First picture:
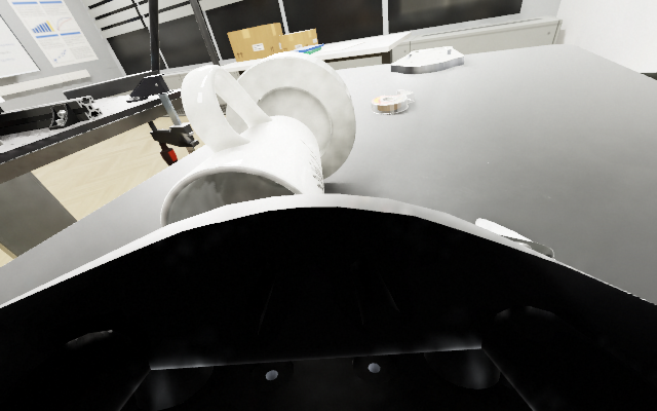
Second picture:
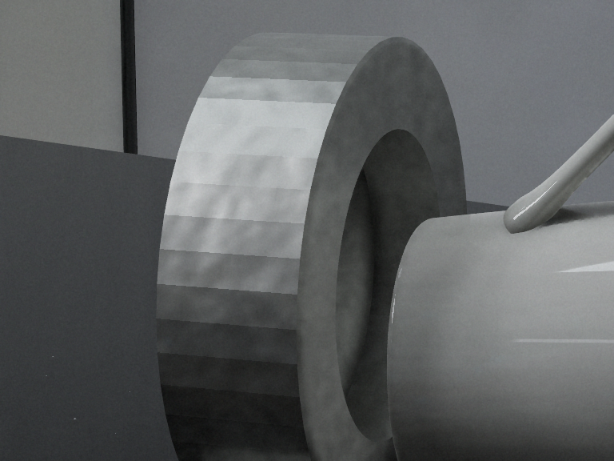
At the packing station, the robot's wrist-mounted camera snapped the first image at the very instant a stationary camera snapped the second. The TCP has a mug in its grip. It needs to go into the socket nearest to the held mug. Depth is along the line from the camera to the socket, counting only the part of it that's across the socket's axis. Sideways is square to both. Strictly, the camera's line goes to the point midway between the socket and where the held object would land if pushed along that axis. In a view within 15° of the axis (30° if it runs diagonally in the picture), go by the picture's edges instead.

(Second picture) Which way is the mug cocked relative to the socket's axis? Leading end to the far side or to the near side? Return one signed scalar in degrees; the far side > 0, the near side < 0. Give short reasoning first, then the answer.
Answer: If it were straight, the mug would be seen about 72° from end-on
It's seen about 73° from end-on
Its back end leans 73 - 72 = 1° to the far side, so its leading end points to the near side
Answer: -1
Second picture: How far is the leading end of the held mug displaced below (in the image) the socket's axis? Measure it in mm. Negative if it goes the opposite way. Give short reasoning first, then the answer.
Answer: Leading end at x=430, y=361, socket at x=391, y=285
Gap along the axis ≈ 13.4 mm
Pushed straight in, it lands at x=377, y=356
Its miss has a component of 72.1 px toward the bottom of the picture
Scale that way ≈ 4.11 px/mm
Offset = 72.1 / 4.11 = 17.5 mm
Answer: 17.5
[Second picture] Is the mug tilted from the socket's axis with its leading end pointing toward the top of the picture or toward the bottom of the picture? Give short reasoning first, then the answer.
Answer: Leading end at x=430, y=361
30 mm back along its center line: x=551, y=362
If it were straight, that would be at x=550, y=371
The difference has a component of 8.8 px toward the top of the picture
At about 4.25 px/mm, that's 8.8 / 4.25 = 2.1 mm
Its back end leans asin(2.1 / 30) = 4° that way, so its leading end points toward the bottom of the picture
Answer: down
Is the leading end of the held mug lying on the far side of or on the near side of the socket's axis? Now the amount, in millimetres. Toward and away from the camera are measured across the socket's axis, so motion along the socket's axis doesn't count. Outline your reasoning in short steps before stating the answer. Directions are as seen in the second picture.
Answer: The second picture: leading end at x=430, y=361, socket at x=391, y=285
The first picture: leading end at x=282, y=153, socket at x=291, y=130
Let g be the gap along the axis, d the offset away from the second picture's camera, and s the offset downward in the second picture
s ≈ 17.5 mm
In the second picture it looks 10.5 mm out along the axis: 0.94 g + 0.33 d - 0.01 s = 10.5
In the first picture it looks 0.7 mm across the axis (right is positive): 0.93 d + 0.36 s = 0.7
Solving: g = 13.5 mm, d = -6.0 mm
Answer: near side, 6.0 mm
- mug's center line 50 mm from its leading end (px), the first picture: x=273, y=176
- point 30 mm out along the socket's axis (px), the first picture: x=286, y=143
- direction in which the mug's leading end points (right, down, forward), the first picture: [0.00, -0.53, 0.85]
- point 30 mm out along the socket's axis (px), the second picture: x=509, y=294
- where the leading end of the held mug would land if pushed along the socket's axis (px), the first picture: x=285, y=147
